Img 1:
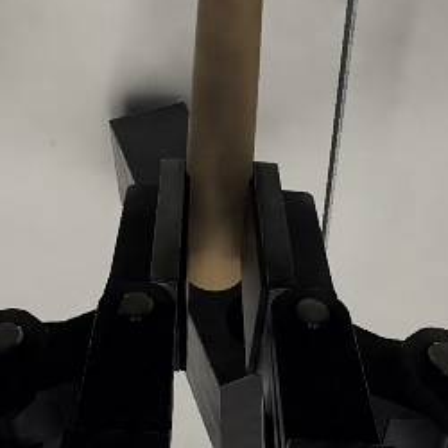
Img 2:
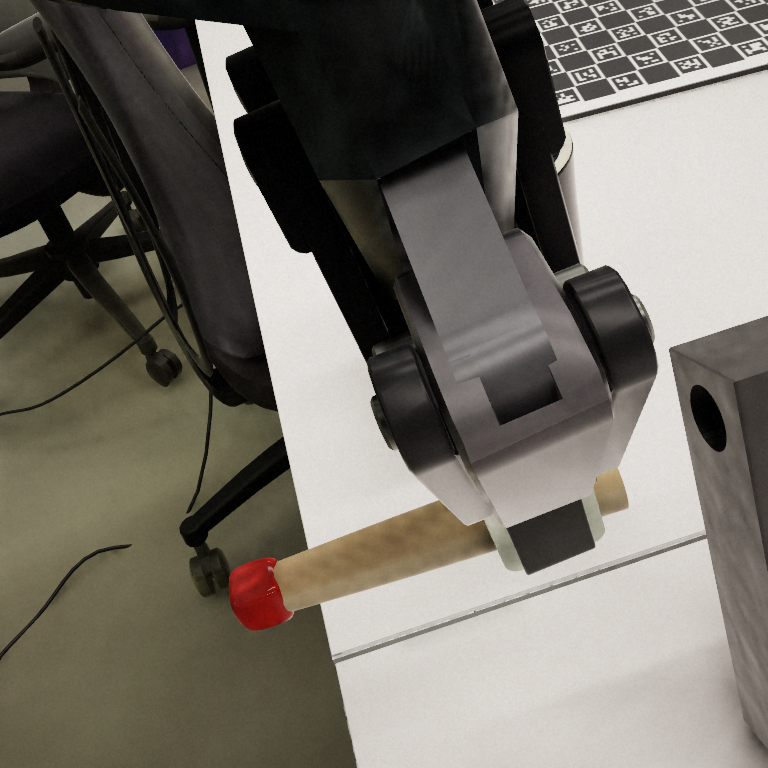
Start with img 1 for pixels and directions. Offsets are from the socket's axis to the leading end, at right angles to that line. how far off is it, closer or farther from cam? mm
closer, 5 mm
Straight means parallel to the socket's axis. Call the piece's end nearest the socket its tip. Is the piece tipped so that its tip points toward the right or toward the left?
Its tip points toward the left.
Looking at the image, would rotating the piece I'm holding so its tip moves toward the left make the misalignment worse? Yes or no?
Yes
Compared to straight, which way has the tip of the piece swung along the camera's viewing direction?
Toward the camera
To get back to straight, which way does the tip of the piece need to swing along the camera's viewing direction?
Away from the camera
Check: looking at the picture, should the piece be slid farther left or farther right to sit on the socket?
Farther right
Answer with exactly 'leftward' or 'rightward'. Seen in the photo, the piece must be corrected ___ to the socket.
rightward
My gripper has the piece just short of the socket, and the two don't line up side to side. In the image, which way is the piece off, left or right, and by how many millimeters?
Left, 10 mm
